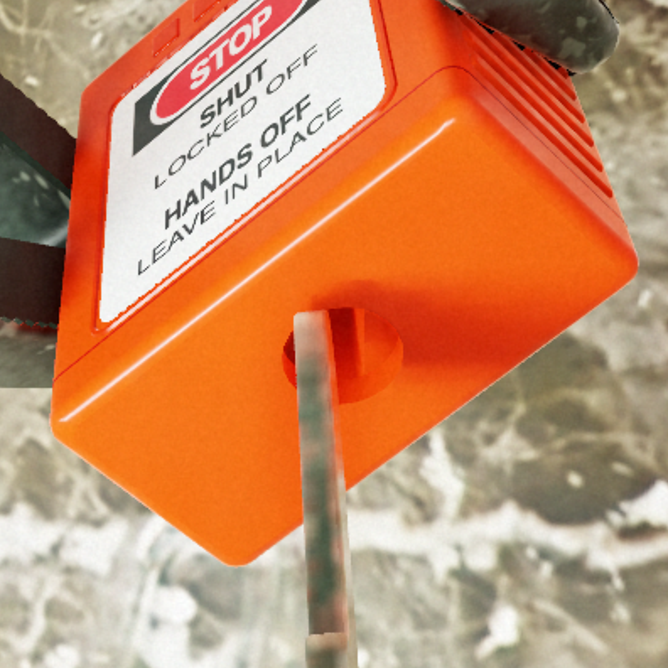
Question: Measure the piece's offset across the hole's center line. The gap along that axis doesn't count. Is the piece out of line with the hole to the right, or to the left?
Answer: left

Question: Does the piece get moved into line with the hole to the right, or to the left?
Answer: right

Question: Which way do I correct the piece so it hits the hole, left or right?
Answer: right

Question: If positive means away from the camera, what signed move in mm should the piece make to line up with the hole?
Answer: +4 mm

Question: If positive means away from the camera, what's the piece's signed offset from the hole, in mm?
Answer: -4 mm

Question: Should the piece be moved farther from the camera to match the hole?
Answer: Yes

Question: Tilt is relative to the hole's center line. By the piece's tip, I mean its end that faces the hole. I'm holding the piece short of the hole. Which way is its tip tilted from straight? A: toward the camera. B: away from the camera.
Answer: A

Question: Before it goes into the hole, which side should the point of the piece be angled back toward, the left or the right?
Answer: It should be angled back toward the left.
